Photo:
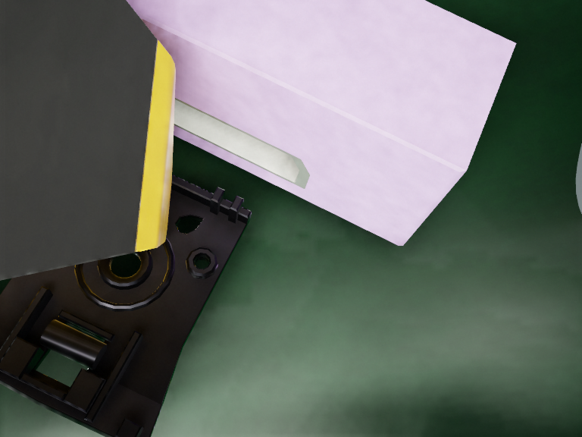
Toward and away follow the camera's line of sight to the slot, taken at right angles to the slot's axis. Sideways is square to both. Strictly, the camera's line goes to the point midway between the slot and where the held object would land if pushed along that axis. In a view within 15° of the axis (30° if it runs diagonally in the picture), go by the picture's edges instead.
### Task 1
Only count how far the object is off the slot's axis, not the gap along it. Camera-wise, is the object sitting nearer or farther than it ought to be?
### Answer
farther
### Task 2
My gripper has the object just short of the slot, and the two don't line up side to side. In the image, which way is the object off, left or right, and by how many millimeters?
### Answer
Left, 3 mm
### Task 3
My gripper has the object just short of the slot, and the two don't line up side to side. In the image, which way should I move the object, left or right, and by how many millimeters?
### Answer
Right, 3 mm
